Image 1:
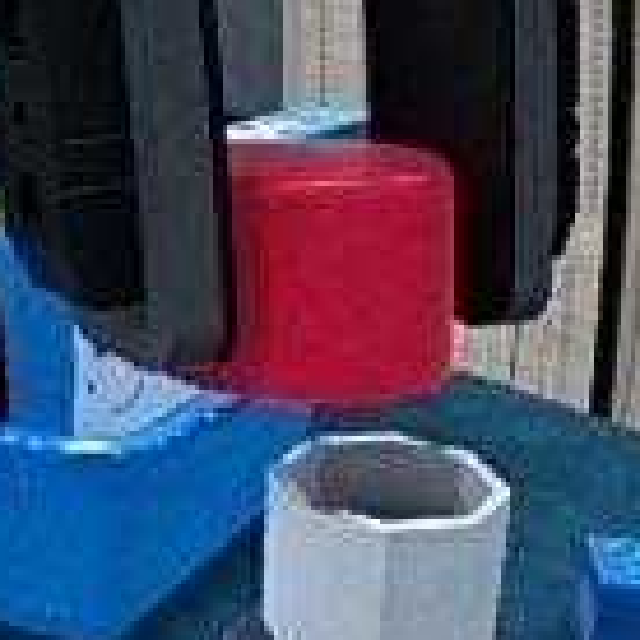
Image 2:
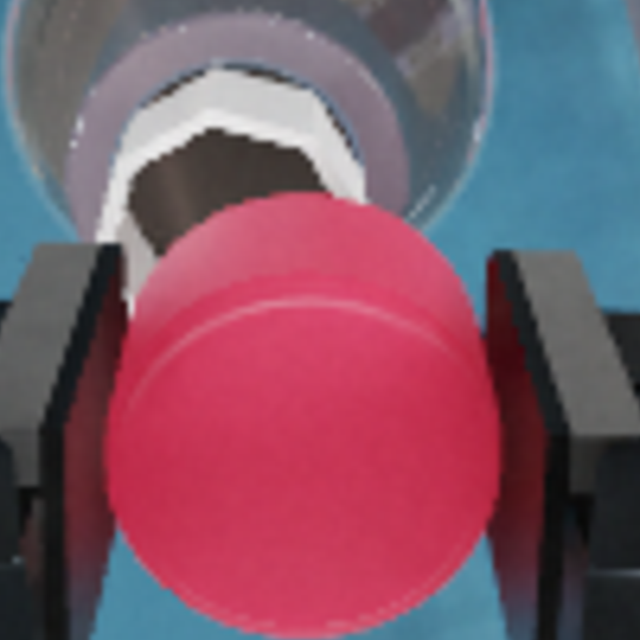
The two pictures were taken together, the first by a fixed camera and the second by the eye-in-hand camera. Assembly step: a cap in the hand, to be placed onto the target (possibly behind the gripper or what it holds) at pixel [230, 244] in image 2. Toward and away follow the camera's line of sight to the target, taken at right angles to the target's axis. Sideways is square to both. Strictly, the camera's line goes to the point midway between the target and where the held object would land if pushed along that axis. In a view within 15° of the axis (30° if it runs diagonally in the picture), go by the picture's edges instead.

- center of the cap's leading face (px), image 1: (302, 356)
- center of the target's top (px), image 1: (389, 478)
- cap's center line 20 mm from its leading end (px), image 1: (295, 156)
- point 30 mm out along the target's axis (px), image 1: (399, 183)
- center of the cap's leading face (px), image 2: (303, 363)
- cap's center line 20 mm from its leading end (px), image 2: (303, 469)
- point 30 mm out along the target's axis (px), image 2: (216, 363)
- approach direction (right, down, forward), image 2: [-0.02, -0.25, 0.97]
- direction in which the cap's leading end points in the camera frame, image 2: [-0.02, -0.29, 0.96]
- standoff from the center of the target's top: 12 mm
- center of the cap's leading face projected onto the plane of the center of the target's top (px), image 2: (302, 317)
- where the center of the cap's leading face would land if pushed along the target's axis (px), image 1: (299, 464)
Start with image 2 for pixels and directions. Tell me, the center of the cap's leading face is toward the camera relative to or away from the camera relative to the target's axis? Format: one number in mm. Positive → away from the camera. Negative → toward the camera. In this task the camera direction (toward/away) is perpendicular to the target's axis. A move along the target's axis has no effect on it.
+7
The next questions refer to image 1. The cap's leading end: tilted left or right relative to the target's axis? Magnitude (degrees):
right, 2 degrees
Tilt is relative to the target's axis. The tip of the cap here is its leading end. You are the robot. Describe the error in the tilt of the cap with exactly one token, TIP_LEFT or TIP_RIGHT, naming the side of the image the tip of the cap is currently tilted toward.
TIP_RIGHT
